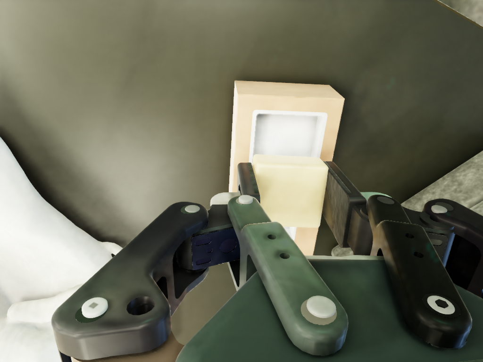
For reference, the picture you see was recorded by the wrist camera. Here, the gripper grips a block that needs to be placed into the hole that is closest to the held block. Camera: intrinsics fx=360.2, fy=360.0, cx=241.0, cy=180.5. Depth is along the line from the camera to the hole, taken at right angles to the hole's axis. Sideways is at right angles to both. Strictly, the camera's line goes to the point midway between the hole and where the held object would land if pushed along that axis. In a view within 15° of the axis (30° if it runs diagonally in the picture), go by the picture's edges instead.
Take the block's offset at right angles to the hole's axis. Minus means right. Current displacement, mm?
8.7 mm

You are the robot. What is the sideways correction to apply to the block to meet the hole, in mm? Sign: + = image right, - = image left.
+8.7 mm

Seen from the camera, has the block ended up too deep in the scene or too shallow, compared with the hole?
Too deep

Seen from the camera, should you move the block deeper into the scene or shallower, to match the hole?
Shallower

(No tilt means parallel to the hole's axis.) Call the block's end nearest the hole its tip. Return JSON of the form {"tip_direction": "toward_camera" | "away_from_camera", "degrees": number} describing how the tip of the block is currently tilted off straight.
{"tip_direction": "away_from_camera", "degrees": 9}

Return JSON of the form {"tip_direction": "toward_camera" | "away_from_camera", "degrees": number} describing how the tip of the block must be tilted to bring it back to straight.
{"tip_direction": "toward_camera", "degrees": 9}

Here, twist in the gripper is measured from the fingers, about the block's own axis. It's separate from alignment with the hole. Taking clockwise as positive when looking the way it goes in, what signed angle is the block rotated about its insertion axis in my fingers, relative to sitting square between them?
2°

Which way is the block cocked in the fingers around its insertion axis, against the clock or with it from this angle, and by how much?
With the clock, 2°

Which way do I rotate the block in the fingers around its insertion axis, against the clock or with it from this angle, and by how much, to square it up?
Against the clock, 2°
